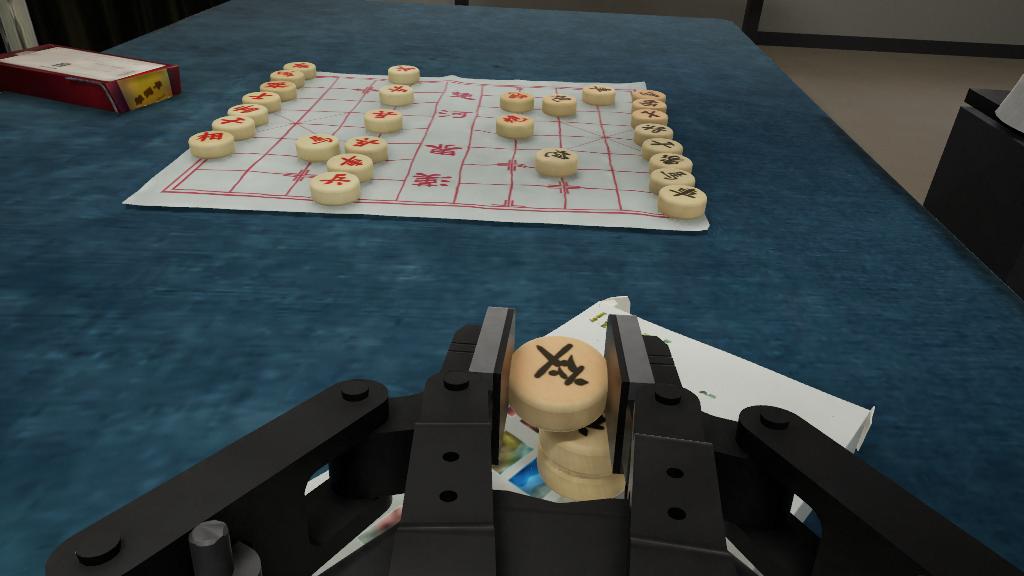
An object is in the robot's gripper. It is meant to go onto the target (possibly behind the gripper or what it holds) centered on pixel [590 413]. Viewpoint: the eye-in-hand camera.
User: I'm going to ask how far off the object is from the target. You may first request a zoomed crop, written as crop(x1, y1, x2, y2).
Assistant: crop(420, 240, 730, 550)
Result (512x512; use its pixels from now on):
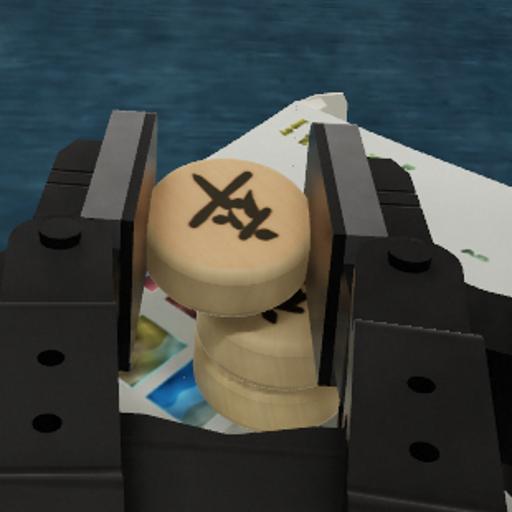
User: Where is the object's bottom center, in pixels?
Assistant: (226, 257)
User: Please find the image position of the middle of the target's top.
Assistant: (282, 286)
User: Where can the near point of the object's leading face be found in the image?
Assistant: (217, 321)
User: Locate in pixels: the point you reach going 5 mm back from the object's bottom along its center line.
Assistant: (227, 233)
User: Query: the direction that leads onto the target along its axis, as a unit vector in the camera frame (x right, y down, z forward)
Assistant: [-0.04, 0.85, 0.52]
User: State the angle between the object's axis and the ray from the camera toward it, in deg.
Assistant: 44 deg
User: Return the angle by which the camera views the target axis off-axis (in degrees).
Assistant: 49 deg
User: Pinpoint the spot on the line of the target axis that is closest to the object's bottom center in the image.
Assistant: (285, 263)
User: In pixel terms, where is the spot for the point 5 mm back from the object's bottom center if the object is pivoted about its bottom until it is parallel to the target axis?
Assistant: (228, 231)
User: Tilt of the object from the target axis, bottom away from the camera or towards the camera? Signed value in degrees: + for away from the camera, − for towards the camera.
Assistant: 6
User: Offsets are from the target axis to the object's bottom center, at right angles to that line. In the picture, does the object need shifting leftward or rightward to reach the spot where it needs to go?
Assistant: It needs shifting rightward.
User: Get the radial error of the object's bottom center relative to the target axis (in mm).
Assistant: 9.0 mm
